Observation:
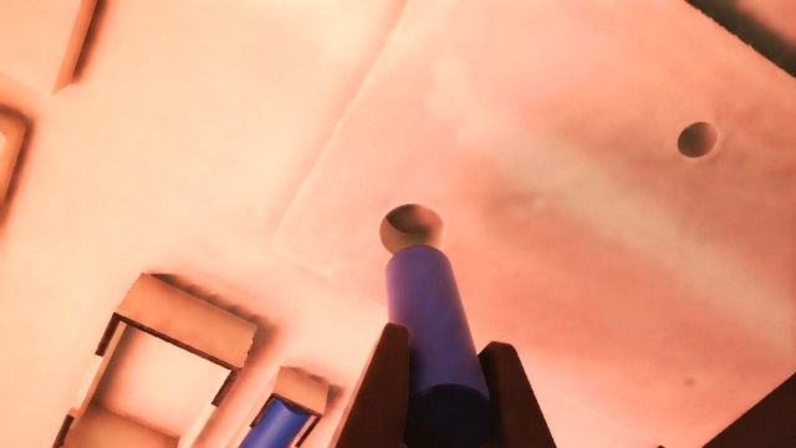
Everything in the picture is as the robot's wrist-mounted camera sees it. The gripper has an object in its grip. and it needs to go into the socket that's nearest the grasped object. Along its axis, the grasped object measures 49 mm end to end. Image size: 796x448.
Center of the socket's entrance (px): (412, 233)
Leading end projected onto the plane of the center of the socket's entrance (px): (420, 223)
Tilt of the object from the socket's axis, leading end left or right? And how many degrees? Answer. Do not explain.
Left, 6.0 degrees
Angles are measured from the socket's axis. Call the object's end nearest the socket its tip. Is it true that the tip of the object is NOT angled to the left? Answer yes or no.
no
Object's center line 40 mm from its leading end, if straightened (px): (414, 404)
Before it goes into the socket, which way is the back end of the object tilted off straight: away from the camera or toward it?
The back end is tilted 5.4° toward the camera.
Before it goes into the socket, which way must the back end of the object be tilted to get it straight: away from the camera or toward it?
The back end must be tilted 5.4° away from the camera.
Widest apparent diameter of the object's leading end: 69 px
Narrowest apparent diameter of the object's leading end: 59 px
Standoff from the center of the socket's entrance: 24 mm
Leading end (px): (418, 274)
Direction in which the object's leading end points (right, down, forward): [-0.06, -0.42, 0.91]
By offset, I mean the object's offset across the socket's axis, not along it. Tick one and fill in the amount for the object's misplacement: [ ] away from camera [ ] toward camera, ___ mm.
Toward camera, 3 mm
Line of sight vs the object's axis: 29.6 degrees
